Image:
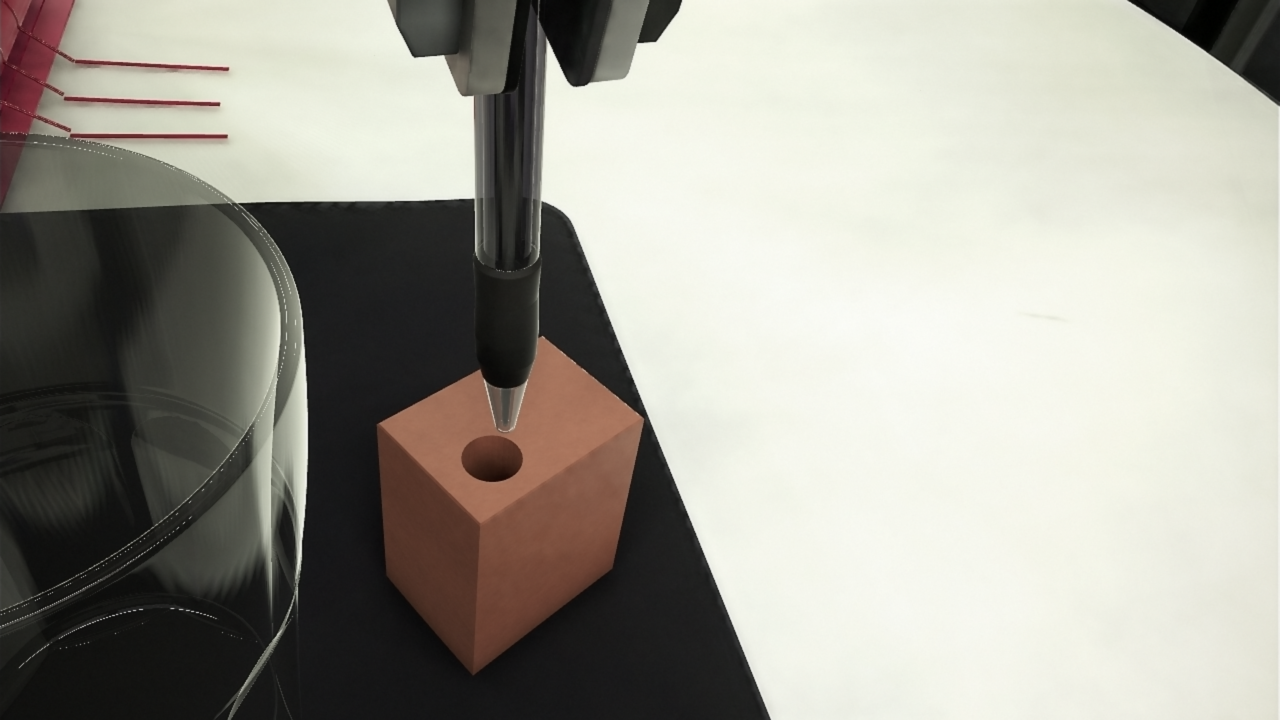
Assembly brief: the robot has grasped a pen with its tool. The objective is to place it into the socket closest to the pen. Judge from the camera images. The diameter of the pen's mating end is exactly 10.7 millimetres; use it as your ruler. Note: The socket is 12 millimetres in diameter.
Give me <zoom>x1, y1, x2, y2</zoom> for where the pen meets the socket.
<zoom>300, 250, 630, 580</zoom>
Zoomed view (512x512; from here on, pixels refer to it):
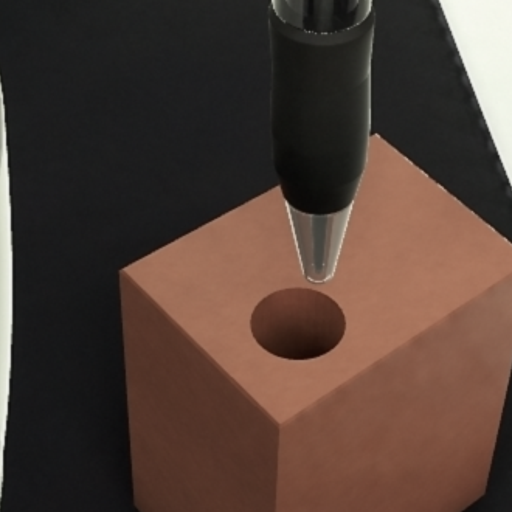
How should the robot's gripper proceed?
Swing the pen's top 2° right, pivoting on its bottom. Move the pen 2.1 mm left and 4.9 mm farther from the camera. Then push it straight in.
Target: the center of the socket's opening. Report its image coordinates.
(298, 323)
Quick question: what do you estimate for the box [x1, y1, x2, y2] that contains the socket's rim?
[250, 287, 345, 359]
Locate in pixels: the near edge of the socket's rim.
(295, 360)
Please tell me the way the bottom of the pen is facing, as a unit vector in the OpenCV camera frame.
[-0.11, 0.73, 0.67]
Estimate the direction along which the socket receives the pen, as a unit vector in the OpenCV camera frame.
[-0.14, 0.72, 0.68]
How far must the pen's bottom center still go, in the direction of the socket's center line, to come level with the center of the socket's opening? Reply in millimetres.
14.6 mm
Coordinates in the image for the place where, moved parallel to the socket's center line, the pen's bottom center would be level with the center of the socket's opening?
(312, 353)
